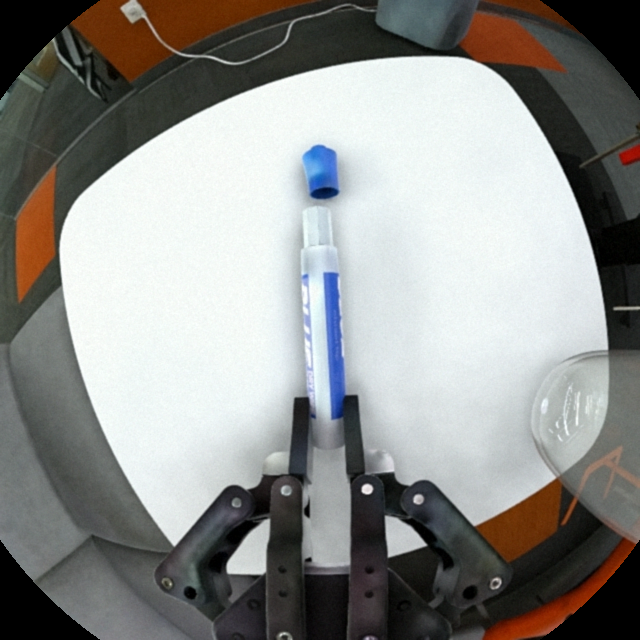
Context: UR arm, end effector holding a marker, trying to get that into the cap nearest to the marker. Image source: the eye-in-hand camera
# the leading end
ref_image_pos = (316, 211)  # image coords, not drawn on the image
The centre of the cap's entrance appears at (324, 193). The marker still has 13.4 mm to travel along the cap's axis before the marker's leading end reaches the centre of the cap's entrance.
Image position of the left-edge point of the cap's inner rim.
(310, 194)
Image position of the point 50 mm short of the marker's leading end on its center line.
(322, 318)
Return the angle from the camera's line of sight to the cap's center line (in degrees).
65°
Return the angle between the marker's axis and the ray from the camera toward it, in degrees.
68°
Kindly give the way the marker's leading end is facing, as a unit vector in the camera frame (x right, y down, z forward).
[-0.05, -1.00, -0.03]
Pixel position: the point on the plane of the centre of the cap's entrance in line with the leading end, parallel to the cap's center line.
(313, 186)
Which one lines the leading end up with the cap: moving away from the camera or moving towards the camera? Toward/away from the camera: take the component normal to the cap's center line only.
Away
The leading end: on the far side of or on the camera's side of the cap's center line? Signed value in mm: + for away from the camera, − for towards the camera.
-9.5
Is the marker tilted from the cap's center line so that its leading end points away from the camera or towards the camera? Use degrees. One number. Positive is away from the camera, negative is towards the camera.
0
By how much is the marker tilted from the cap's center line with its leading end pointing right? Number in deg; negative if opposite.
3
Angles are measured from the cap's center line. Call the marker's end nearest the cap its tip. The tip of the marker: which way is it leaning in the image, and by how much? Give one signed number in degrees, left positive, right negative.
-3°
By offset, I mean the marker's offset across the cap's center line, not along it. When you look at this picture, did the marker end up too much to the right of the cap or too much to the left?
left
